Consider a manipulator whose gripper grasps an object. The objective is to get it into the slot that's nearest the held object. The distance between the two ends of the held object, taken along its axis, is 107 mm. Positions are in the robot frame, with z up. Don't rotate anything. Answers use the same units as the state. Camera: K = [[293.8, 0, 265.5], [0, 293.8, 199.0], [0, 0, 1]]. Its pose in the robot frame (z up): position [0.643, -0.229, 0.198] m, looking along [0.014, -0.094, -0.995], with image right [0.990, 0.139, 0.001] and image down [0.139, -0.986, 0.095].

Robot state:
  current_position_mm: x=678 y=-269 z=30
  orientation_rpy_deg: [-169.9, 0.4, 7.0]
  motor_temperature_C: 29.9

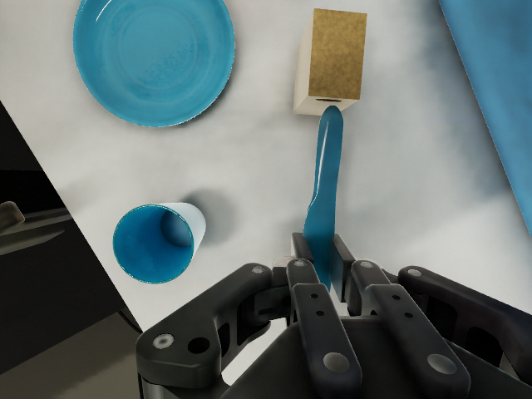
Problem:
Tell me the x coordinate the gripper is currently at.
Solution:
678

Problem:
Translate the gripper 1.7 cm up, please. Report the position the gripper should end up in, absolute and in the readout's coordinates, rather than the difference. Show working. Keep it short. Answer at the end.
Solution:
Now at x=678 y=-269 z=30
Move by x=0 y=0 z=17
x: 678 + 0 = 678
y: -269 + 0 = -269
z: 30 + 17 = 47
So: x=678 y=-269 z=47
